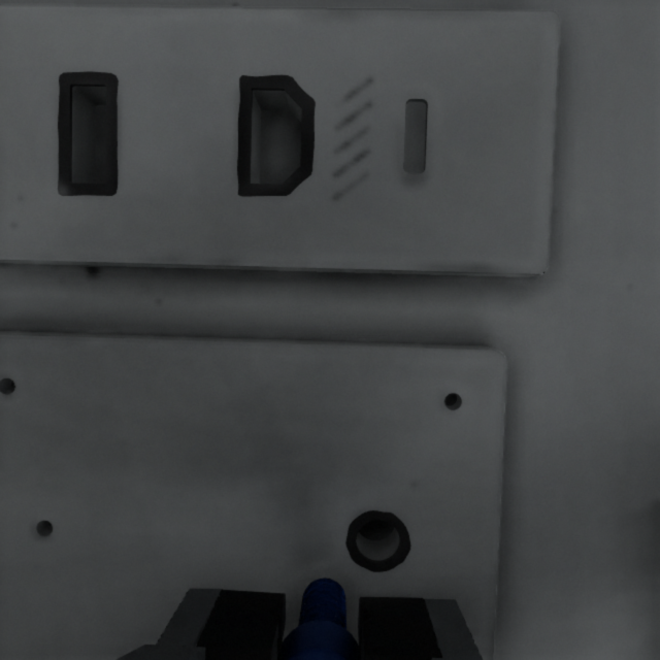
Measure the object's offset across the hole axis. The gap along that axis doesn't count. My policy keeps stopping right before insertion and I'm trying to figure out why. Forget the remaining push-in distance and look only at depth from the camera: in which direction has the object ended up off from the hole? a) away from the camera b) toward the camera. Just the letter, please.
a

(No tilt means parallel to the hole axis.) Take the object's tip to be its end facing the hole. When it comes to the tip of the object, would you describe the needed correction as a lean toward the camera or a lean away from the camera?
Toward

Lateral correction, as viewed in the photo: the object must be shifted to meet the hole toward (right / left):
Right
